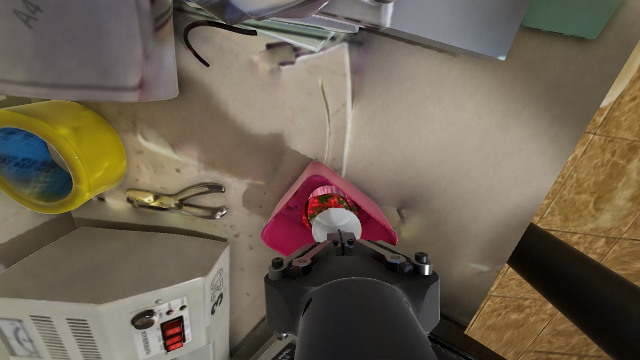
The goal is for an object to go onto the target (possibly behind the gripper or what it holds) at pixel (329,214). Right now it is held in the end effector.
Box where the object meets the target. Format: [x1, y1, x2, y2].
[280, 180, 380, 280]
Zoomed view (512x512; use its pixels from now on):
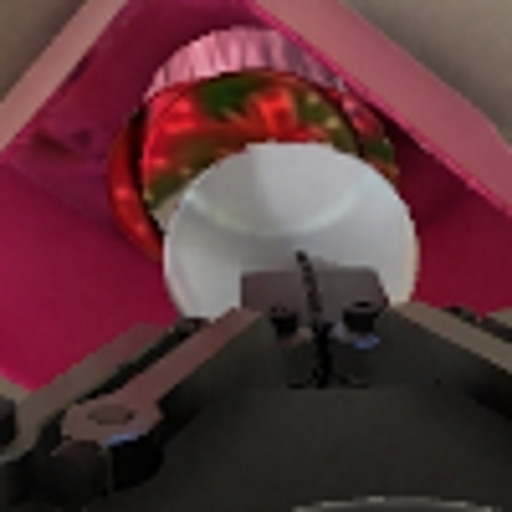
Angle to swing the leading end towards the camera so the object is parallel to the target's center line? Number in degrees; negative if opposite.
8
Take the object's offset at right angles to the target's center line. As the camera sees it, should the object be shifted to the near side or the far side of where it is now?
the near side
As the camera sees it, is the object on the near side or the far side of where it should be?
the far side
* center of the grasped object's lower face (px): (289, 257)
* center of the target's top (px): (254, 174)
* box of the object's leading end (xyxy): [164, 139, 416, 367]
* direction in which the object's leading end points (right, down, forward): [0.02, -0.25, 0.97]
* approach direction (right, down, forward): [-0.01, -0.38, 0.92]
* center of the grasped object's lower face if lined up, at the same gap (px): (261, 250)
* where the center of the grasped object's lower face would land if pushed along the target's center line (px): (279, 180)
